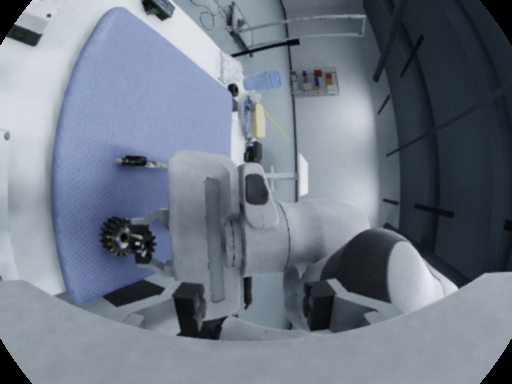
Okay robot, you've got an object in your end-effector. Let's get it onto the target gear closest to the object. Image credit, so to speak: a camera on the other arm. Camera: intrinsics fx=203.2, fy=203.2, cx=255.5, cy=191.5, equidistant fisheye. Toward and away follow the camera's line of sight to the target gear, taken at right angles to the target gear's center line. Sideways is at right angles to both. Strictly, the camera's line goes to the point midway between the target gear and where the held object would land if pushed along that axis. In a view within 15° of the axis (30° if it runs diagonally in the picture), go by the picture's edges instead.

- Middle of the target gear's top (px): (124, 237)
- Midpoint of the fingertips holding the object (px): (133, 242)
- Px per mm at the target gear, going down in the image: 0.8
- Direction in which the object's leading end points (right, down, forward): [-0.96, 0.01, 0.27]
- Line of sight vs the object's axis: 41 degrees
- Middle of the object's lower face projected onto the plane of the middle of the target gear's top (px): (123, 238)
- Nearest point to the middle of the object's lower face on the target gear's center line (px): (135, 240)

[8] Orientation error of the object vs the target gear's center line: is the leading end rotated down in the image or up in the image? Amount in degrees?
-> Down, 2 degrees
